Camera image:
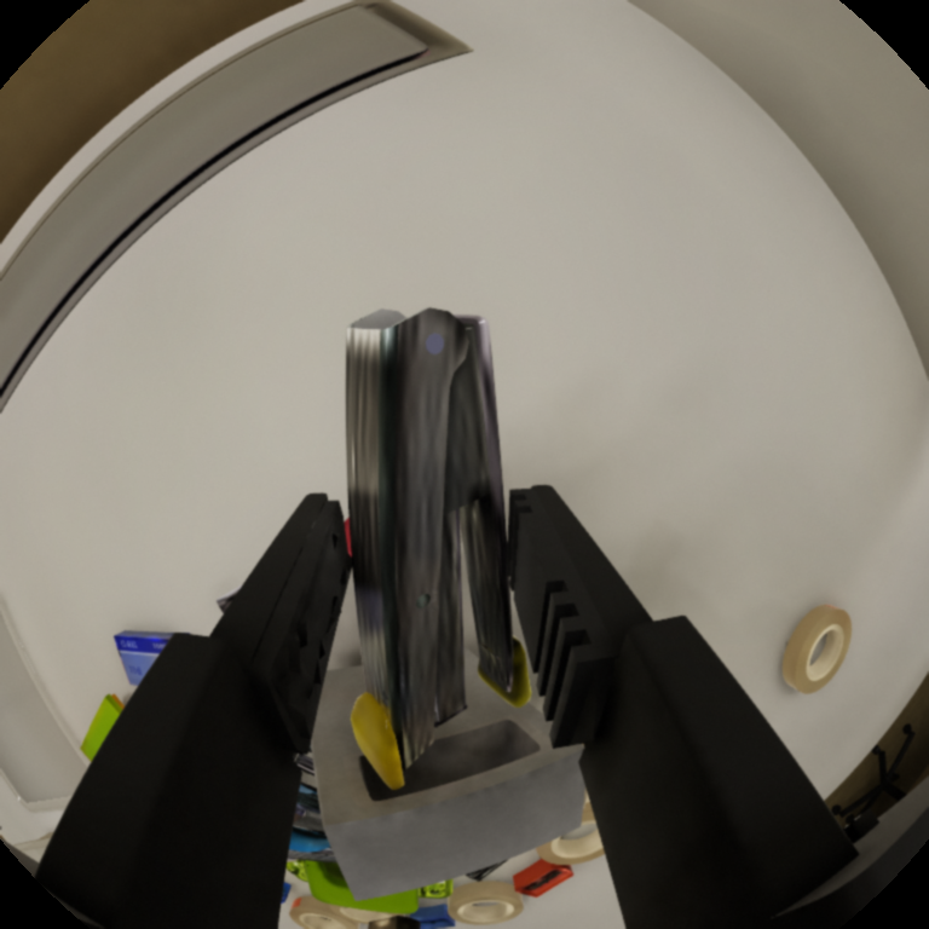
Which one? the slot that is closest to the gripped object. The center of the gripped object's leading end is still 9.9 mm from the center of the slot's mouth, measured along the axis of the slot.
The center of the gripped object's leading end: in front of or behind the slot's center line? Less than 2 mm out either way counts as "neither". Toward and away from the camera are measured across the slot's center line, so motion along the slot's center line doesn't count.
behind

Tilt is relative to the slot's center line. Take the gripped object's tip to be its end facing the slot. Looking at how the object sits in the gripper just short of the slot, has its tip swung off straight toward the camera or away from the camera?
Its tip has swung 24° away from the camera.

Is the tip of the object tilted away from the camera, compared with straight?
Yes

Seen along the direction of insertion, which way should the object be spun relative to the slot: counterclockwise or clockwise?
It should be spun clockwise.

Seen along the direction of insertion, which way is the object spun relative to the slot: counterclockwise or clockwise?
It's spun counterclockwise.

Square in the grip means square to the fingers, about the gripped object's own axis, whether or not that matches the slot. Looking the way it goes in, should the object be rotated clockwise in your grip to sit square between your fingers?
Yes

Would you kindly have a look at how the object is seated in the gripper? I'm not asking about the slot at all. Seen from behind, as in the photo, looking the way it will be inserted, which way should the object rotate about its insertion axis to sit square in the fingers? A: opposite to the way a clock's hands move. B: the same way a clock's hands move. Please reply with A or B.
B

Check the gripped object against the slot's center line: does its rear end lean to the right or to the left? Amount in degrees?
0°

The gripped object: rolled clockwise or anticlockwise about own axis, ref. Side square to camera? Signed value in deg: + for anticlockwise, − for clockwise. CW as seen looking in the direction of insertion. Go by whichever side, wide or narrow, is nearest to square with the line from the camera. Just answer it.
32

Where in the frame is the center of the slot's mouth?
(449, 758)

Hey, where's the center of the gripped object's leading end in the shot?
(446, 723)

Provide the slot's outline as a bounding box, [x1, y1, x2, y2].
[356, 717, 545, 802]

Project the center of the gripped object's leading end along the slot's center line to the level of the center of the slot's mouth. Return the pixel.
(449, 752)
